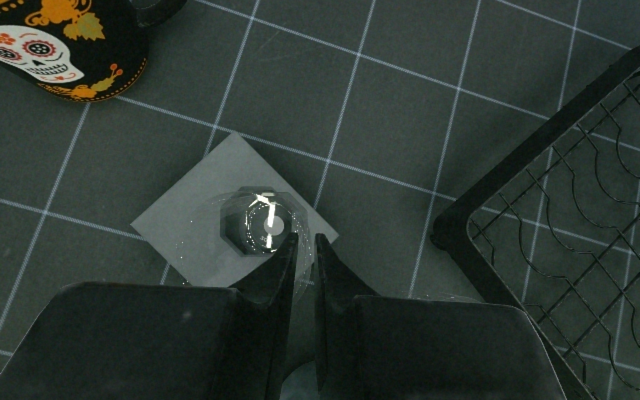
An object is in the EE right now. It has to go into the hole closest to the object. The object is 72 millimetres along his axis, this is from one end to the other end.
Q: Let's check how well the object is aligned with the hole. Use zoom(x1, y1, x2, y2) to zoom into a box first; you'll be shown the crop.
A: zoom(200, 140, 380, 320)
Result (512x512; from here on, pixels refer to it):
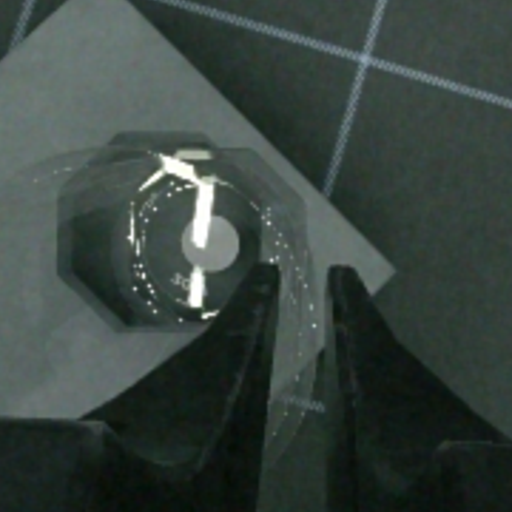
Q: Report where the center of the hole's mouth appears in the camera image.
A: (160, 231)
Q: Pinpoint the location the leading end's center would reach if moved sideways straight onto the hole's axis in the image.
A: (156, 229)
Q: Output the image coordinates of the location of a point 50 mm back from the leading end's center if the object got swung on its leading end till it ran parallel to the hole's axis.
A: (210, 232)
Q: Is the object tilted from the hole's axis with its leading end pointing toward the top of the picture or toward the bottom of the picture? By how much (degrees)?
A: up, 15°
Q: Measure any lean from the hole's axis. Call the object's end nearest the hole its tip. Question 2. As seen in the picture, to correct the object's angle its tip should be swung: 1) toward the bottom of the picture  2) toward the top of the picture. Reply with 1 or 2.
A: 1
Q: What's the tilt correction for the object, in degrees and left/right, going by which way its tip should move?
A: 11° left
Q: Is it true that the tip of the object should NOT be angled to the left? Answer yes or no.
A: no
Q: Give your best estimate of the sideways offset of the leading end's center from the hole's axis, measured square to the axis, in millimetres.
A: 14.7 mm
